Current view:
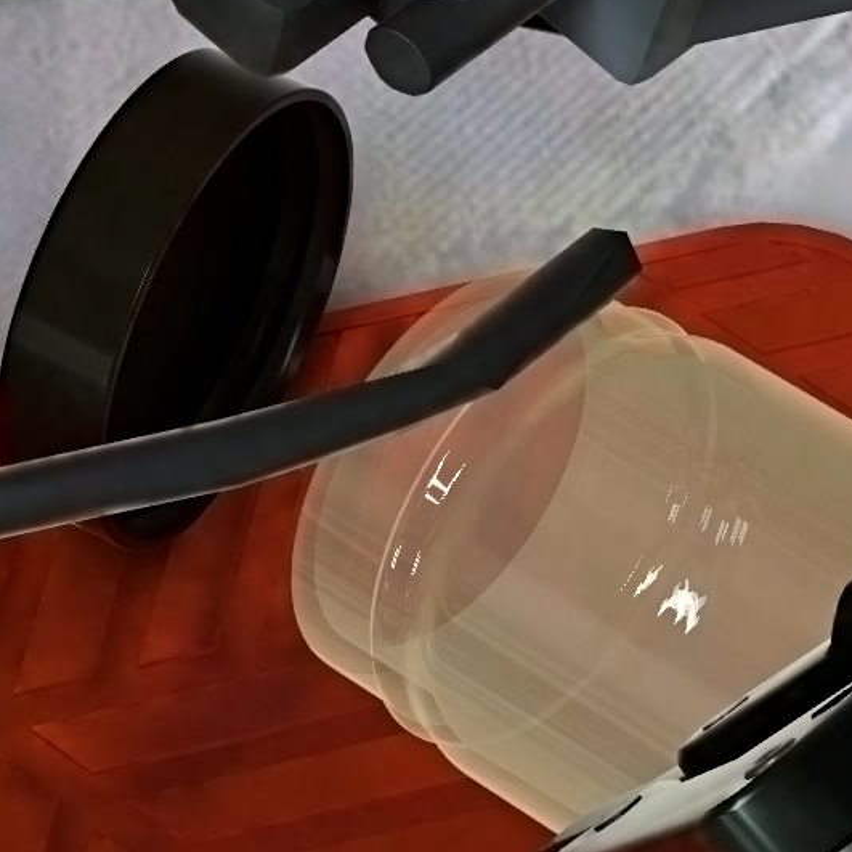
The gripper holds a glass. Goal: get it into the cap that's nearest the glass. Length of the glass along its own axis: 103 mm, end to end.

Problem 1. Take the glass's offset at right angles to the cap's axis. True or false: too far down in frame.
True
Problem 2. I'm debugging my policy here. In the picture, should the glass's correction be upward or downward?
Upward
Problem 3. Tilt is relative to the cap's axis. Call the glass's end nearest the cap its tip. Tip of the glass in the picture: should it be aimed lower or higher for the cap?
lower
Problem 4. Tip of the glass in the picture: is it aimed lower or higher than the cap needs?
higher
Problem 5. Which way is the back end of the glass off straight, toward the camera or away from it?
Toward the camera, by 13°.
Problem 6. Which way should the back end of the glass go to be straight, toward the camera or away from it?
Away from the camera, by 13°.
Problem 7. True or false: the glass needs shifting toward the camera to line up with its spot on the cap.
False
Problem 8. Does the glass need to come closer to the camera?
No.
